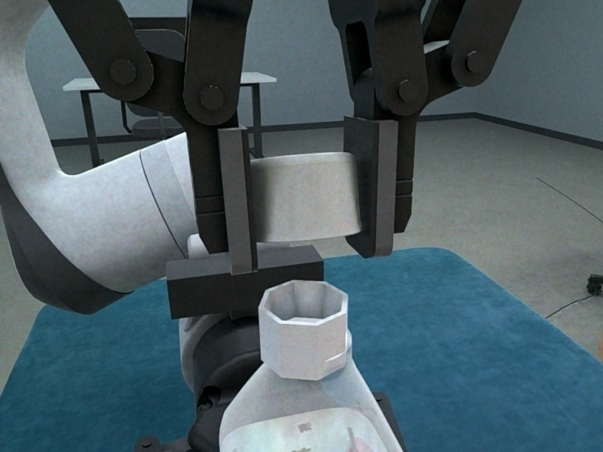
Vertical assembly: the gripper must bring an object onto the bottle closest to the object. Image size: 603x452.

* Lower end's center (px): (304, 234)
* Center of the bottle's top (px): (304, 300)
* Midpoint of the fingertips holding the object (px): (304, 232)
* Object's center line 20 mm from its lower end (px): (298, 162)
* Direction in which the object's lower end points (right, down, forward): [0.08, 0.99, 0.09]
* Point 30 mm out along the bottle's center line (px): (302, 201)
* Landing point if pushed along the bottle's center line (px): (304, 295)
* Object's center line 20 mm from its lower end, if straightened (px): (303, 164)
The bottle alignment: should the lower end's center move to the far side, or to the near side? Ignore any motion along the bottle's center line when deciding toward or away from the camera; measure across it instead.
Near side
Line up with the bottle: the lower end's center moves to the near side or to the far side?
Near side
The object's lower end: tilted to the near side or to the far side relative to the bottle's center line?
Near side
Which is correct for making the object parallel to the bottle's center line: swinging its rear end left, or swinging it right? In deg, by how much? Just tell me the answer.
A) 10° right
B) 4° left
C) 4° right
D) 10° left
C
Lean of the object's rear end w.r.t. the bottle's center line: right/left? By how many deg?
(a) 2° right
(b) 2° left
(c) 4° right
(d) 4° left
d
